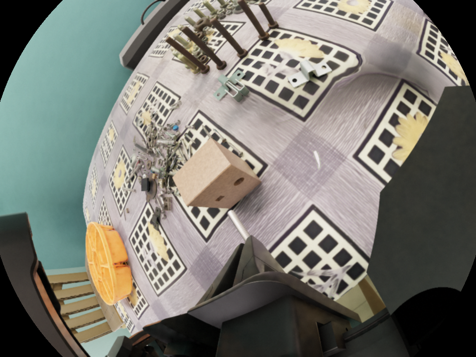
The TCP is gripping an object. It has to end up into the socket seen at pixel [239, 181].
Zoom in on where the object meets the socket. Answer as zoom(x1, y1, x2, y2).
zoom(160, 170, 260, 270)
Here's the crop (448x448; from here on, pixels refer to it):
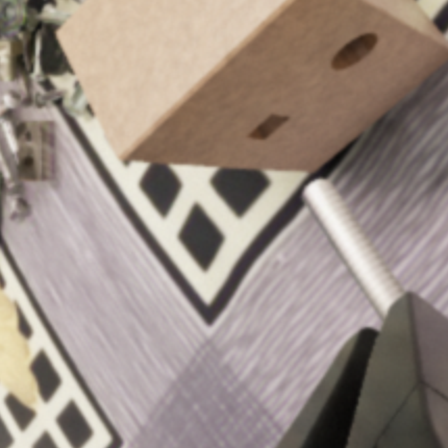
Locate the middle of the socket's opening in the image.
(354, 51)
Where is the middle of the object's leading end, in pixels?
(313, 186)
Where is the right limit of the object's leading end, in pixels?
(327, 176)
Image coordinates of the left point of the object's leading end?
(299, 196)
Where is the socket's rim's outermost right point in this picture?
(377, 35)
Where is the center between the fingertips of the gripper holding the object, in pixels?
(405, 337)
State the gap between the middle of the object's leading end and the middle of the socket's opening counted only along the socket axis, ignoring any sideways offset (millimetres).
17 mm
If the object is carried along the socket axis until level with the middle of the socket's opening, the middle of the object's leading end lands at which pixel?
(262, 107)
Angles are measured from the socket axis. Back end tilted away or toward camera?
toward
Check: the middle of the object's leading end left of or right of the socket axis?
left
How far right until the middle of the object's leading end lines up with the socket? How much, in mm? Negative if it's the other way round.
18
